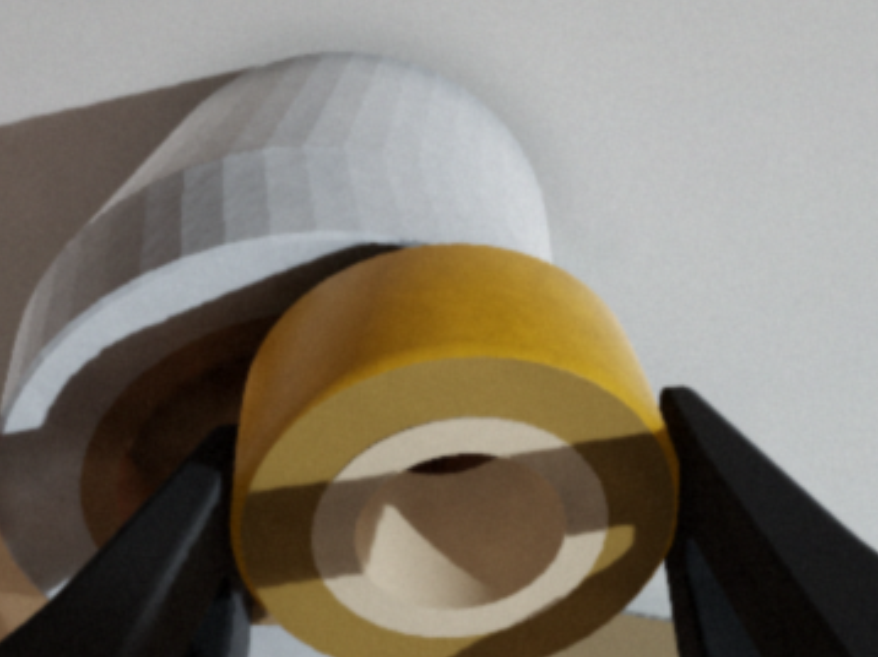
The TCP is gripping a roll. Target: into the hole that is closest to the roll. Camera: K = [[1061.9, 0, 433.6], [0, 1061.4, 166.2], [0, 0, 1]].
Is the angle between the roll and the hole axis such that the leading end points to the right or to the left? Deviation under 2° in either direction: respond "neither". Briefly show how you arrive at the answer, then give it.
Leading end at (442,405)
10 mm back along its center line: (451,470)
If it were straight, that would be at (461,474)
The difference has a component of 8.6 px to the left
At about 9.85 px/mm, that's 8.6 / 9.85 = 0.9 mm
Its rear end leans asin(0.9 / 10) = 5° that way, so its leading end points to the right
=> Right
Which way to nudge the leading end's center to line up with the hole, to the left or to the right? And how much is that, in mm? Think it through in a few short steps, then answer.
Leading end at (442,405), hole at (310,483)
Gap along the axis ≈ 5.1 mm
Pushed straight in, it lands at (434,374)
Its miss has a component of 141.4 px to the right
Scale that way ≈ 8.67 px/mm
Offset = 141.4 / 8.67 = 16.3 mm
=> 16.3 mm left
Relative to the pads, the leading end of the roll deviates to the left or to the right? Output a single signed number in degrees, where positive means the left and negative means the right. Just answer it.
5
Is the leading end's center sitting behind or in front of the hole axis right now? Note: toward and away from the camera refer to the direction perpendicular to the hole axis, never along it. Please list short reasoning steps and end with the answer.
Leading end at (442,405), hole at (310,483)
Gap along the axis ≈ 5.1 mm
Pushed straight in, it lands at (434,374)
Its miss has a component of 81.7 px toward the viewer
Scale that way ≈ 6.2 px/mm
Offset = 81.7 / 6.2 = 13.2 mm
=> In front
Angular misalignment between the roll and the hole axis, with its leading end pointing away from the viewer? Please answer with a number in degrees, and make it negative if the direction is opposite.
5
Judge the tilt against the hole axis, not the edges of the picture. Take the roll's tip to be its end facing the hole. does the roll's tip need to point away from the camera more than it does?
no
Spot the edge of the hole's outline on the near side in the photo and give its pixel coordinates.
(277,343)
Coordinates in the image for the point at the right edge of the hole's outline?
(491,445)
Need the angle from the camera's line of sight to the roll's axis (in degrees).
40
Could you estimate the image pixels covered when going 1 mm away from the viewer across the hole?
5.9
